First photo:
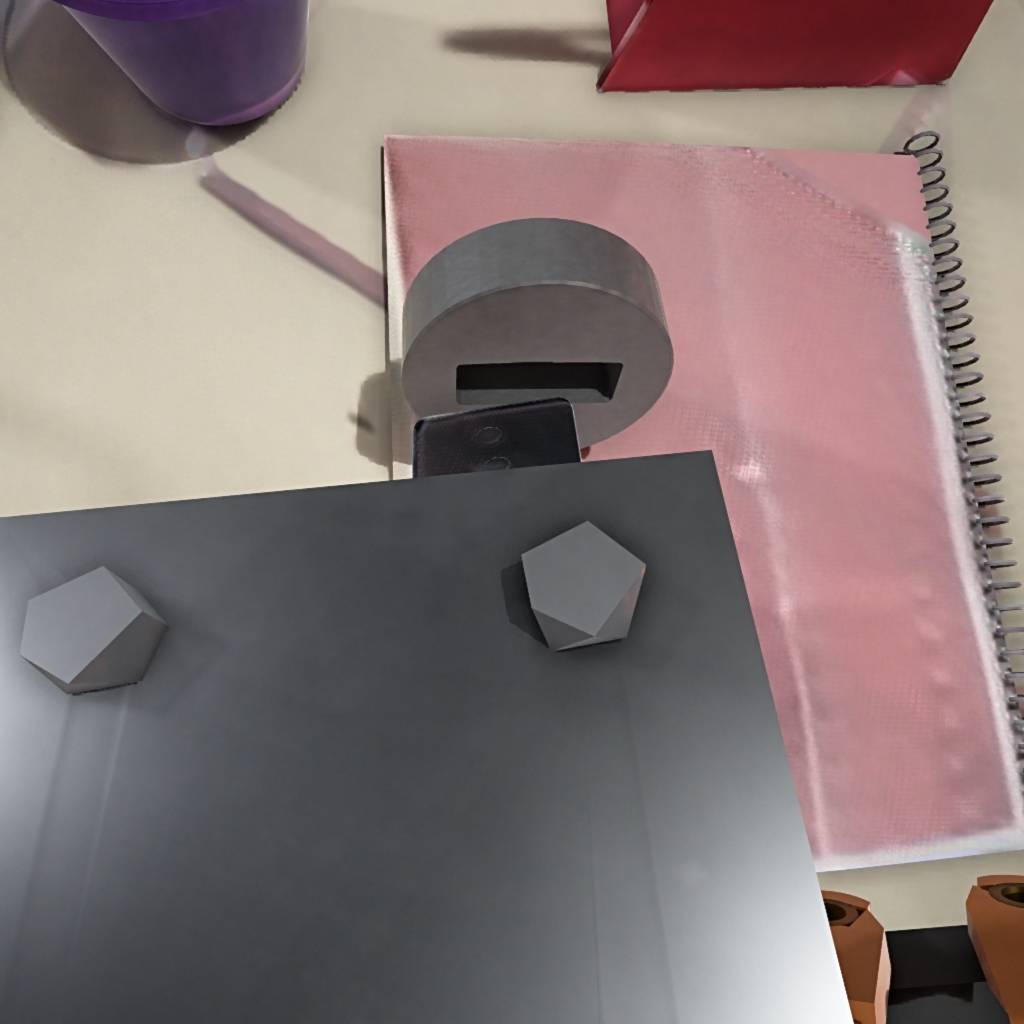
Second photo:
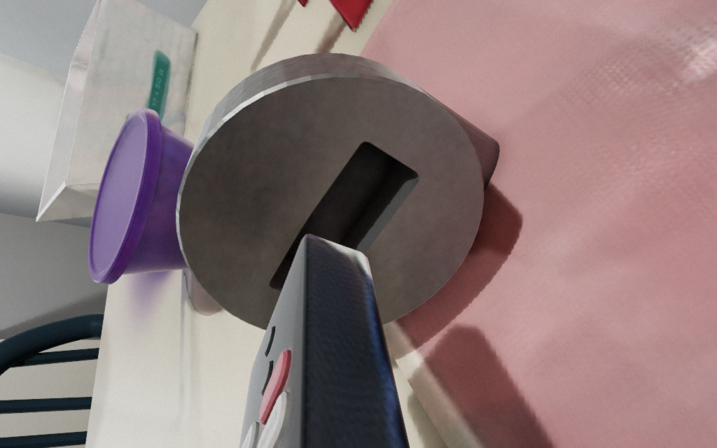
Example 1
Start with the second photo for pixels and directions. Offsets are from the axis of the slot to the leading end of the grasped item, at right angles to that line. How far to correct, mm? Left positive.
-12.2 mm

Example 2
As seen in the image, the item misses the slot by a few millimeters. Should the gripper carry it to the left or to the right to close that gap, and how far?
To the right, 12.2 mm

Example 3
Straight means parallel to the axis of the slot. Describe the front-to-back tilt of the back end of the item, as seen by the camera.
Leaning toward the camera

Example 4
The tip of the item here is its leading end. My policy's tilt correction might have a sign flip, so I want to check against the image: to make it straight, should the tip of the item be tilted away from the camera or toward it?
The tip should be tilted toward the camera.

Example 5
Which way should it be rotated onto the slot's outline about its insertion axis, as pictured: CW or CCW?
CW

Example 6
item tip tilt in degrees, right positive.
4.9

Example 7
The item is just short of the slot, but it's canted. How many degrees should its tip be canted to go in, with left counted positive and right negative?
+4.9°

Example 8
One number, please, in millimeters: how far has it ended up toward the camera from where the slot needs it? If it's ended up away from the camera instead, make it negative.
-8.0 mm

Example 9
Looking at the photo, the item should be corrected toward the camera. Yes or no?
Yes

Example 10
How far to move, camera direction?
8.0 mm toward the camera.
